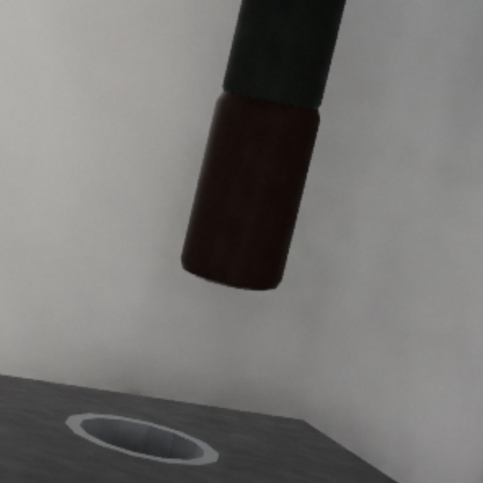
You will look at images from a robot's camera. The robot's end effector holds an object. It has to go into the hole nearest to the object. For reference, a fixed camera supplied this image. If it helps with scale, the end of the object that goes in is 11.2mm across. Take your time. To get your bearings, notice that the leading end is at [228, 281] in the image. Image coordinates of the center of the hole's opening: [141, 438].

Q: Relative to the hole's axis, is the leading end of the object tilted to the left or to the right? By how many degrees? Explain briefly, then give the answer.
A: Leading end at [228, 281]
20 mm back along its center line: [270, 99]
If it were straight, that would be at [271, 99]
The difference has a component of 0.9 px to the left
At about 9.64 px/mm, that's 0.9 / 9.64 = 0.1 mm
Its rear end leans asin(0.1 / 20) = 0° that way
Answer: 0°

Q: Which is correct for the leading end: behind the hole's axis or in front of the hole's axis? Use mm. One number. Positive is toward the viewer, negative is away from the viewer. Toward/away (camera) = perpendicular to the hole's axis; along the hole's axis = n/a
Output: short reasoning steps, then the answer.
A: Leading end at [228, 281], hole at [141, 438]
Gap along the axis ≈ 17.3 mm
Pushed straight in, it lands at [192, 432]
Its miss has a component of 17.8 px away from the viewer
Scale that way ≈ 2.09 px/mm
Offset = 17.8 / 2.09 = 8.5 mm
Answer: -8.5
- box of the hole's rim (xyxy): [79, 418, 204, 459]
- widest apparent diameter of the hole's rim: 127 px
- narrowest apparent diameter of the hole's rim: 29 px
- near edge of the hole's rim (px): [137, 452]
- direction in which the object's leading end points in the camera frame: [-0.18, 0.96, 0.19]
